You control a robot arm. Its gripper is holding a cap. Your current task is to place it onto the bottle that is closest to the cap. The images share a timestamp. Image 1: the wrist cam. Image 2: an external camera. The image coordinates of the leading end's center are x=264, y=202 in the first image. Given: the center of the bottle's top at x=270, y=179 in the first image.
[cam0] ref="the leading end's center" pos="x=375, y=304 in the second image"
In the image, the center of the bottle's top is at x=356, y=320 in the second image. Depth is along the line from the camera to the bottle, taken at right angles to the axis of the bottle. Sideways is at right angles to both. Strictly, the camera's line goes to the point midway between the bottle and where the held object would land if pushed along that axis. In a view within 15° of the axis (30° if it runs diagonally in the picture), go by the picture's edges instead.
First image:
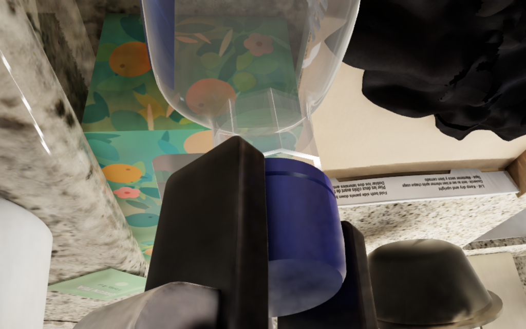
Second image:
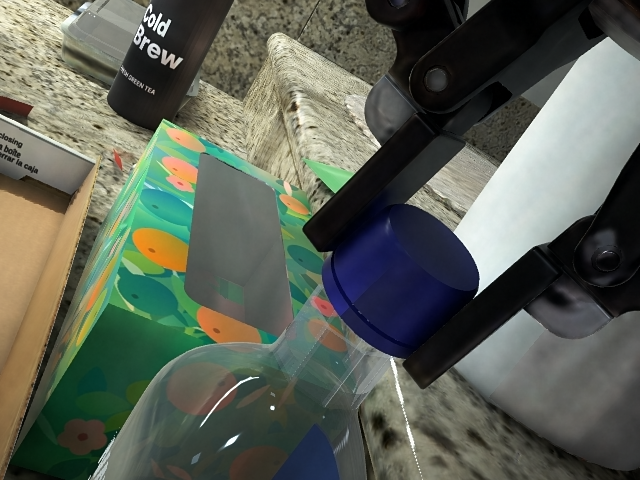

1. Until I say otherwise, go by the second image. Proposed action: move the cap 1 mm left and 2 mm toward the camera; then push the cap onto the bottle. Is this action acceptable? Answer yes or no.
No. Tilt the cap's rear end 7° left and 9° away from the camera, pivoting on its leading end. Then make that move, and push it straight on.
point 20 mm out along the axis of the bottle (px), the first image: x=284, y=263
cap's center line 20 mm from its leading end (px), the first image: x=277, y=284
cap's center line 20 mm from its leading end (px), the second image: x=430, y=249
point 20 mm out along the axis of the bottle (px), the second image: x=404, y=254
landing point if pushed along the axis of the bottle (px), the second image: x=363, y=321
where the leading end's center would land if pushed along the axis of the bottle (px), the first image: x=261, y=182

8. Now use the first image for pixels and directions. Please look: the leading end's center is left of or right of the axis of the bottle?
left

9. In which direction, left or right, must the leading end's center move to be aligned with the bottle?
right

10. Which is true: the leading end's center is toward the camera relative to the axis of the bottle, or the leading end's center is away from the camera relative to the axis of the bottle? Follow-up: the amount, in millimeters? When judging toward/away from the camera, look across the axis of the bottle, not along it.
0 mm
